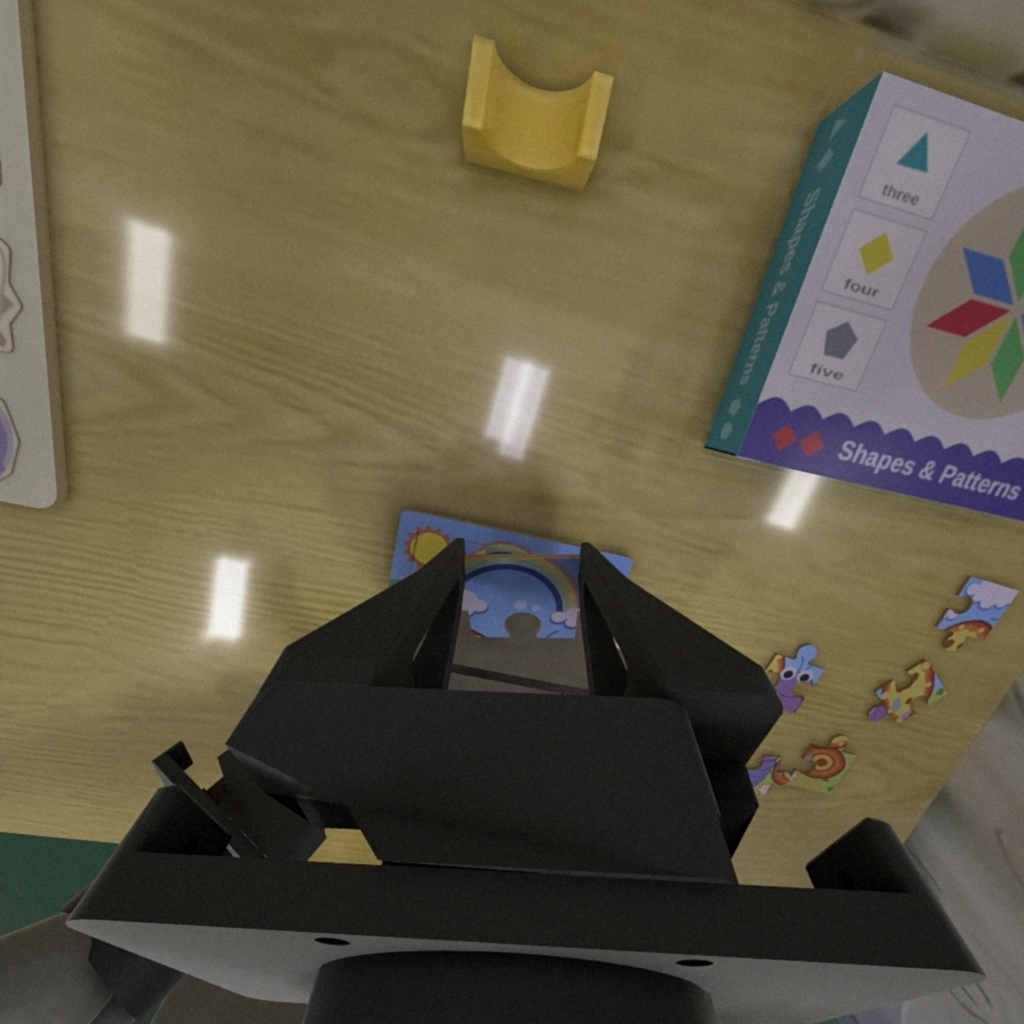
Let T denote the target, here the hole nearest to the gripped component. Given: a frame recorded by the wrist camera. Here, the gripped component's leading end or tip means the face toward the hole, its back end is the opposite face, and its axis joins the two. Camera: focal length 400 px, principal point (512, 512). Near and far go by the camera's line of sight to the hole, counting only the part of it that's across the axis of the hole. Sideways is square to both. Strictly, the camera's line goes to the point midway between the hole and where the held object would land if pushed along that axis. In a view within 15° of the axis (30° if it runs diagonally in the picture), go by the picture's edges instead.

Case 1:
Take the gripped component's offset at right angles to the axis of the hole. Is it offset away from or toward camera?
Away
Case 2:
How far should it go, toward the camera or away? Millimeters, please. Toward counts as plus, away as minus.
+1 mm
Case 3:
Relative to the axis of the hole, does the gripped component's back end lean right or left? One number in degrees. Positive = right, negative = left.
-15
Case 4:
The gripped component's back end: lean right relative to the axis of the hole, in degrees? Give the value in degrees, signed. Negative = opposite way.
-15
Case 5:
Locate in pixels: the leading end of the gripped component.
(523, 635)
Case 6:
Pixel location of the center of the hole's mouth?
(518, 680)
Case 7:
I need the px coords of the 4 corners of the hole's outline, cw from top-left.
(436, 660), (596, 691), (598, 700), (434, 669)
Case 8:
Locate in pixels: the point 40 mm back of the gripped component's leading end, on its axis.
(521, 561)
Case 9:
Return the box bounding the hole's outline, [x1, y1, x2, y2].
[434, 660, 598, 700]
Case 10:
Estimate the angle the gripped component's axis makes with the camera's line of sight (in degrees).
40°
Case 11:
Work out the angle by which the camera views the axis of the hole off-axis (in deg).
37°
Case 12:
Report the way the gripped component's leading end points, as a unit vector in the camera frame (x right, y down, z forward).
[0.03, 0.84, 0.55]
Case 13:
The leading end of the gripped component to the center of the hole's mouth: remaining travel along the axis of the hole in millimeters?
26 mm
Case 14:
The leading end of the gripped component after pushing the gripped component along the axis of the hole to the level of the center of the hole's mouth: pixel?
(507, 672)
